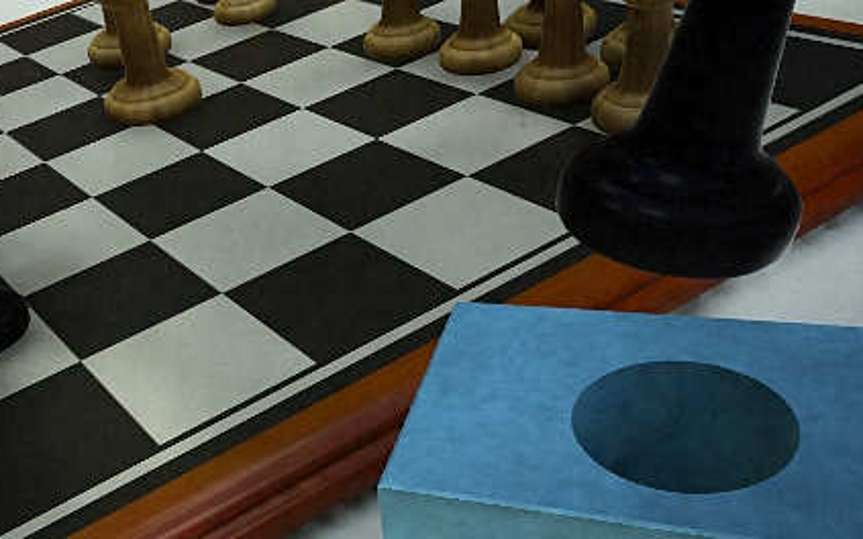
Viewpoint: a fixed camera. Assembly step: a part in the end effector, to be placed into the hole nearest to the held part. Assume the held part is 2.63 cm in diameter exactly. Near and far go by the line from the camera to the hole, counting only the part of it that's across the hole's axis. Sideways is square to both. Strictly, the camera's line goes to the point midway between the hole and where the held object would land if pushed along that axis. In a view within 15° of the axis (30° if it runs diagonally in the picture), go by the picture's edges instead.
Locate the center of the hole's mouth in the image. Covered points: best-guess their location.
(681, 422)

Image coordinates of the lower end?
(666, 224)

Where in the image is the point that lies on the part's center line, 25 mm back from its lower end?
(739, 5)

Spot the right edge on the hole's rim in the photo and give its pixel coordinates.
(800, 433)

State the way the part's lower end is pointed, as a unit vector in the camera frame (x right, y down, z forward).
[0.00, 0.77, 0.64]

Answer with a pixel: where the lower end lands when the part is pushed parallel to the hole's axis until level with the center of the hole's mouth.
(647, 424)

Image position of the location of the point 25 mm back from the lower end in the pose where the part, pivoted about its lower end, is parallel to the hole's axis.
(687, 8)

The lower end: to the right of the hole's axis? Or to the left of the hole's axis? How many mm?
Left, 4.2 mm

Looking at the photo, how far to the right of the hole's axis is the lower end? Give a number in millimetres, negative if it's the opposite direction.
-4.2

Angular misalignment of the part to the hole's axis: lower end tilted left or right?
Left

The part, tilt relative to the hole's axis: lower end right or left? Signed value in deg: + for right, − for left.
-11
